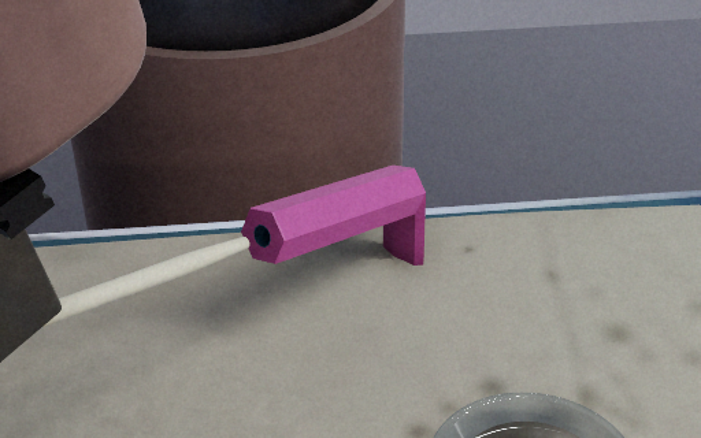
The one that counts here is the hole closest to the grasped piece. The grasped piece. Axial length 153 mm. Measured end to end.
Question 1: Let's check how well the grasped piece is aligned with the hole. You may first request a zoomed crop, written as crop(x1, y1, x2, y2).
crop(170, 190, 310, 330)
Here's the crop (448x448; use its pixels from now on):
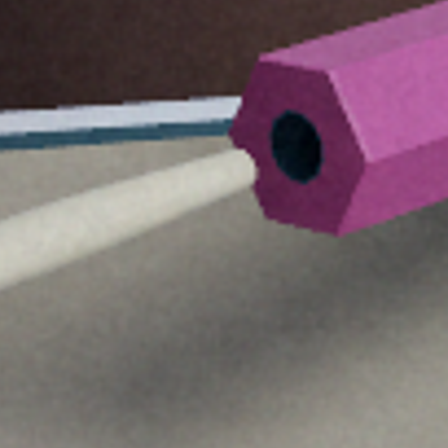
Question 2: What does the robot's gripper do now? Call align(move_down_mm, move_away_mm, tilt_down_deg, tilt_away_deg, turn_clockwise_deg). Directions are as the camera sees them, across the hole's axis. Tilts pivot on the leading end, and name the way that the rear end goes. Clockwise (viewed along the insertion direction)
align(-0.2, -0.3, -1, -1, 0)
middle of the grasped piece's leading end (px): (245, 166)
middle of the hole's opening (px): (296, 147)
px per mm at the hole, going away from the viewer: 8.4
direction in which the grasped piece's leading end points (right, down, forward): [0.65, -0.24, 0.72]
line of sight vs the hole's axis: 47°
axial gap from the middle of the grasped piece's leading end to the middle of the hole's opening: 5.6 mm
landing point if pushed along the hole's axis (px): (294, 150)
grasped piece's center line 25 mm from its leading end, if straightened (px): (7, 245)
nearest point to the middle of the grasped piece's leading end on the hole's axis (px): (247, 163)
